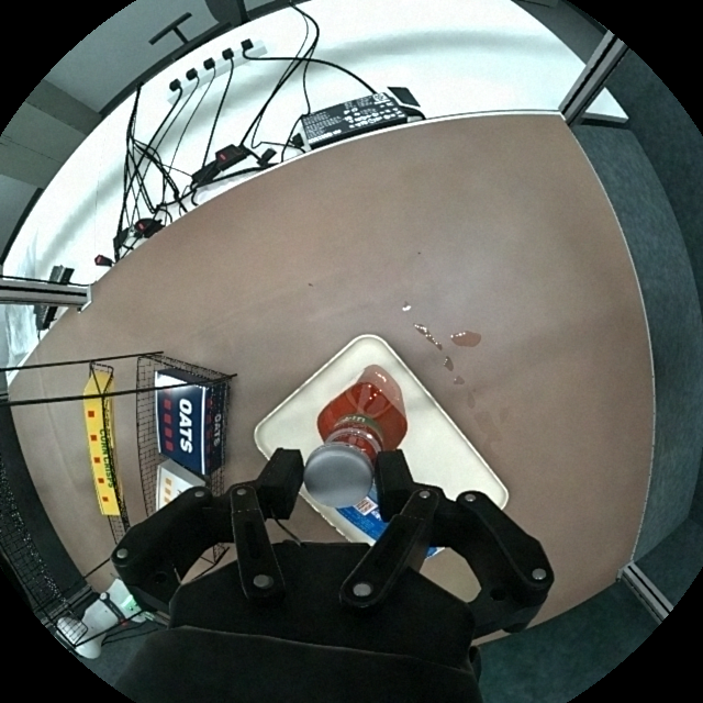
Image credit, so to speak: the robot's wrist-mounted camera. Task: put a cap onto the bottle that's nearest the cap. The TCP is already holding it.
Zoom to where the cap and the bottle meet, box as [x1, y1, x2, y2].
[280, 420, 390, 530]
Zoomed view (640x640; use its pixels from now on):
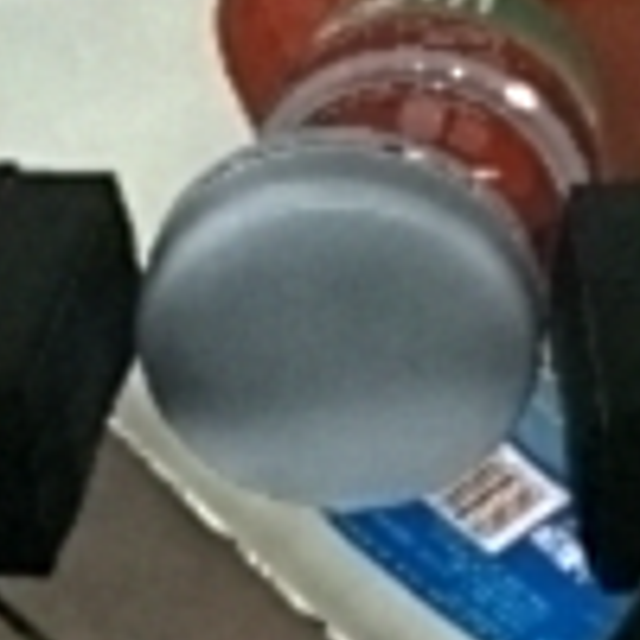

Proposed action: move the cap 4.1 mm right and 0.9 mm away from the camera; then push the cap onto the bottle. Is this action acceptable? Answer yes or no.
No. Swing the cap's tail end 7° left, pivoting on its leading end. Then make that move, and slide it straight on.
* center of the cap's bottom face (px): (343, 302)
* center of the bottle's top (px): (400, 260)
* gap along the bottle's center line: 15.2 mm
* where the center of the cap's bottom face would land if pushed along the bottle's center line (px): (367, 241)
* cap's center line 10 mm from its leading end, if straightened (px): (324, 347)
